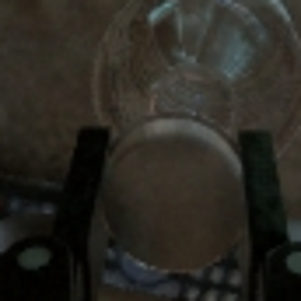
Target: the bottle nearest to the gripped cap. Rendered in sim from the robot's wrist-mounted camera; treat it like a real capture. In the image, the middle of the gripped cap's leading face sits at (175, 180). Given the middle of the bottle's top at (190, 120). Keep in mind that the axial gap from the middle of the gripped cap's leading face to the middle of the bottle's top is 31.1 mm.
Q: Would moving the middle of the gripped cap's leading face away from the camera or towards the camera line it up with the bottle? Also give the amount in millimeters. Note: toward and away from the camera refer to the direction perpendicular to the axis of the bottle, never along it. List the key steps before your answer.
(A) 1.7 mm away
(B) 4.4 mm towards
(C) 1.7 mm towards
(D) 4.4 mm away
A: Leading end at (175, 180), bottle at (190, 120)
Gap along the axis ≈ 31.1 mm
Pushed straight on, it lands at (186, 137)
Its miss has a component of 17.0 px away from the camera
Scale that way ≈ 3.9 px/mm
Offset = 17.0 / 3.9 = 4.4 mm
So: B
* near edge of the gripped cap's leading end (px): (192, 111)
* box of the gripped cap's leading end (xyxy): [102, 109, 249, 248]
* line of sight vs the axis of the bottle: 16 deg
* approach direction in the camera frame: [0.10, -0.22, 0.97]
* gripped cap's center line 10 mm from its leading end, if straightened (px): (170, 198)
